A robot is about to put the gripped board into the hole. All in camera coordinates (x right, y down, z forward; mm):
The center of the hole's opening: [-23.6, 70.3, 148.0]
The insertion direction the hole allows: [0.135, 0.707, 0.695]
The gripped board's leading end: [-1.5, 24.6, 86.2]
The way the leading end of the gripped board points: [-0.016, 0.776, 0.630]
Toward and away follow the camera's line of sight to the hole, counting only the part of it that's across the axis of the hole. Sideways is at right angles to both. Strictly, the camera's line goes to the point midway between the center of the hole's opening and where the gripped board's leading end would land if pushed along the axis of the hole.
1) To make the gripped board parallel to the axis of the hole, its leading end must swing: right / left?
right

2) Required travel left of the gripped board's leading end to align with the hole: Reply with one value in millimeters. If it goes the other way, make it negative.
22

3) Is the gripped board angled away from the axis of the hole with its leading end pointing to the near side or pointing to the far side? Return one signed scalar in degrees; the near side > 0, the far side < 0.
1

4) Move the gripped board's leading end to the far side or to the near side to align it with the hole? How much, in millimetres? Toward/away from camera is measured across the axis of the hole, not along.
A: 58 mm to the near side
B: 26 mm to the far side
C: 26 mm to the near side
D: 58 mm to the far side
B
